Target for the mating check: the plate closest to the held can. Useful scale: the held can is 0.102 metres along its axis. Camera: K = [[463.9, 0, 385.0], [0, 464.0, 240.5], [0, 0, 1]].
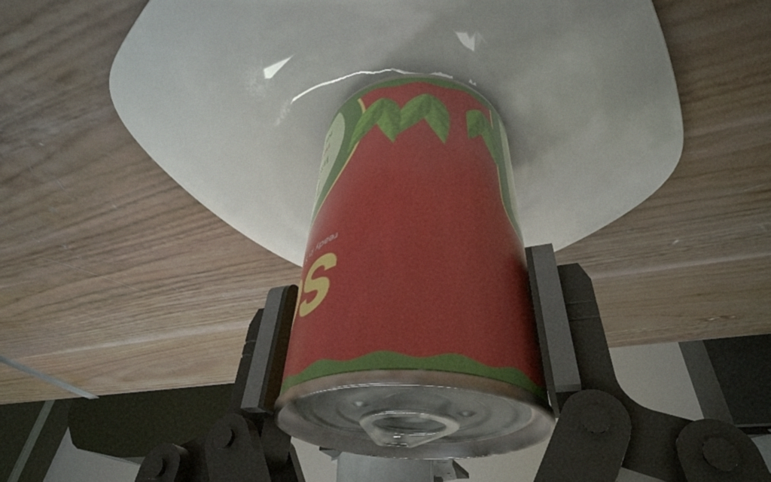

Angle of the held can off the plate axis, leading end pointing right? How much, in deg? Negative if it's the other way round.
-1.1

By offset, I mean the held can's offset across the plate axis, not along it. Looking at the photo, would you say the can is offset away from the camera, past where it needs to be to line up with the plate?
No

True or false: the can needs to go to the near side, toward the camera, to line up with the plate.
False

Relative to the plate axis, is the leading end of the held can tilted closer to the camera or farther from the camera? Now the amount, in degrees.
1.5 degrees closer

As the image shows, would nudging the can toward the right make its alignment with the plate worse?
Yes
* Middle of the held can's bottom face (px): [415, 146]
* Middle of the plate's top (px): [396, 183]
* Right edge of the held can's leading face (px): [500, 149]
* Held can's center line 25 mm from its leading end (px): [414, 196]
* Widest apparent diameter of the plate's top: 278 px
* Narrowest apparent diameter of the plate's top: 201 px
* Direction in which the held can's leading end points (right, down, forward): [0.05, -0.81, 0.59]
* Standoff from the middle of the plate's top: 3.8 mm
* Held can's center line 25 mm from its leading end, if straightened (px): [413, 195]
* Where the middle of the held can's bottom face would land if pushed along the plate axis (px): [415, 139]
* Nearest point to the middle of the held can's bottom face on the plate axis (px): [396, 189]
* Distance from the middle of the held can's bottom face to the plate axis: 25.0 mm
